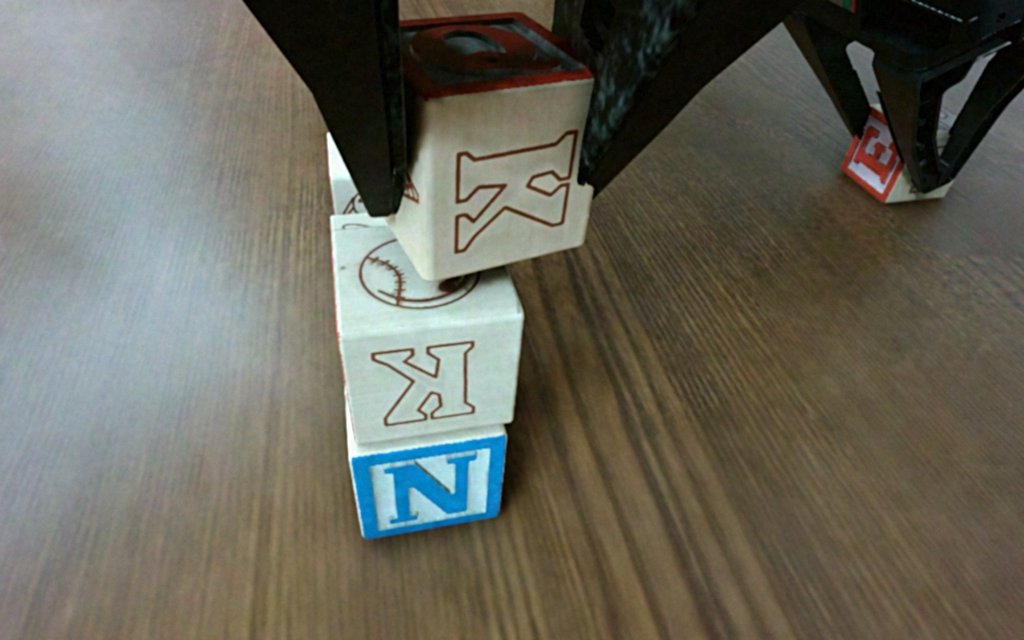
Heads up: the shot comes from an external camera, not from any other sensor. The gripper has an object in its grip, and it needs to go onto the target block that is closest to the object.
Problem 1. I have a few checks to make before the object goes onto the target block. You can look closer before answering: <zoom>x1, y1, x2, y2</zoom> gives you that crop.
<zoom>150, 0, 690, 540</zoom>
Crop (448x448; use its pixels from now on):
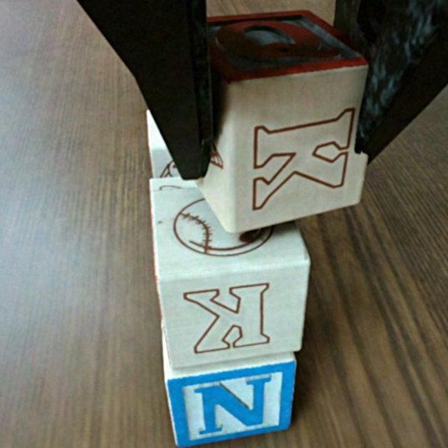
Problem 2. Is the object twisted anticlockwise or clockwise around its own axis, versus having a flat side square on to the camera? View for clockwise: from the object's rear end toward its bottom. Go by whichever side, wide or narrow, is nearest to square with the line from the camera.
anticlockwise
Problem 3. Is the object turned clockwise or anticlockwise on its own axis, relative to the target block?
anticlockwise
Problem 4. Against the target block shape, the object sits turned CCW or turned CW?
CCW
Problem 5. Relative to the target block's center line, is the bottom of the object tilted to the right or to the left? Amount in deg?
left, 1 deg
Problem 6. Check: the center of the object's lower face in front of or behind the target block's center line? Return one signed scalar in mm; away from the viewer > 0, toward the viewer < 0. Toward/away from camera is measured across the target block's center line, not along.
7
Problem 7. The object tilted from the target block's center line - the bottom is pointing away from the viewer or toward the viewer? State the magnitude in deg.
toward, 1 deg
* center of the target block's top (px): (225, 221)
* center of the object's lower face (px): (267, 181)
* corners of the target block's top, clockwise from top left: (148, 187), (281, 177), (312, 259), (153, 277)
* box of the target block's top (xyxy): [148, 177, 312, 277]
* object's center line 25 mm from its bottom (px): (272, 65)
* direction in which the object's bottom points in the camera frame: [-0.08, 0.75, 0.66]
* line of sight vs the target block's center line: 52 deg
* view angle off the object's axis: 57 deg
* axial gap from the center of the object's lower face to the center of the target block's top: 6 mm
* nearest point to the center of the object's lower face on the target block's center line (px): (224, 198)
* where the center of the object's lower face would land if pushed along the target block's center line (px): (267, 203)
